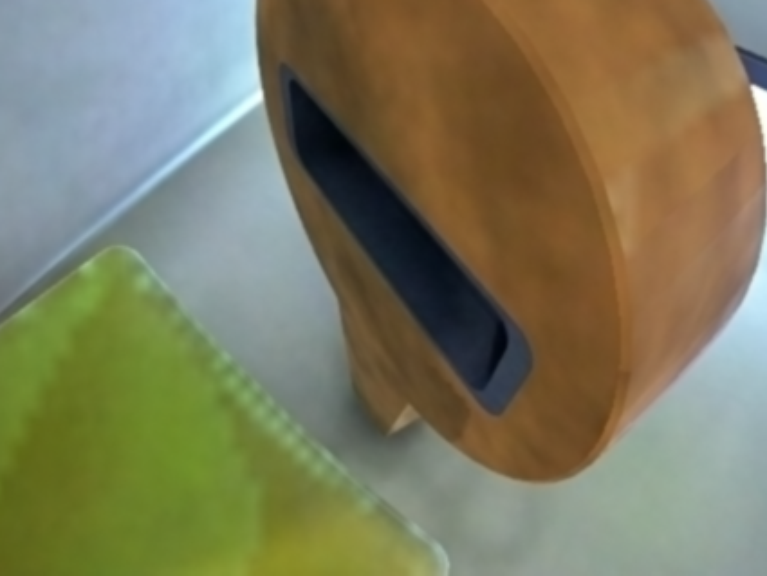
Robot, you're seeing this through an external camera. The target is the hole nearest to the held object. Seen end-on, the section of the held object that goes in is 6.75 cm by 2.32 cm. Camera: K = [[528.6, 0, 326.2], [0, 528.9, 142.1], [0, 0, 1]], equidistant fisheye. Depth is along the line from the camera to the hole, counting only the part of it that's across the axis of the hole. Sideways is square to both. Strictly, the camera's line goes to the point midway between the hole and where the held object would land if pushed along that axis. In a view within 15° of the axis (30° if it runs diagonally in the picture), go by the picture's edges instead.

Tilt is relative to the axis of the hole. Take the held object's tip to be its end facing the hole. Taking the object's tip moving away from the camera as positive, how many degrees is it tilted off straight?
6°
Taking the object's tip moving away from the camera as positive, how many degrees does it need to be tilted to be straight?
-6°
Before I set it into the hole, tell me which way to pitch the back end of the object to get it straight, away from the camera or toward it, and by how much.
Away from the camera by 6°
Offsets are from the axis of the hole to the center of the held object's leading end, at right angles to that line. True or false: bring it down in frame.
False
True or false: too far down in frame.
True
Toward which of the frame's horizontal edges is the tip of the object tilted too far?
Toward the top edge
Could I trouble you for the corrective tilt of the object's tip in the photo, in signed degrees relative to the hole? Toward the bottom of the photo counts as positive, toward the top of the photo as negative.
+16°
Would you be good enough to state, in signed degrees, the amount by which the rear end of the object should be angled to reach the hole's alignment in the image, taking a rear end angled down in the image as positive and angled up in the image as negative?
-16°
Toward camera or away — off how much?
11 mm toward the camera.
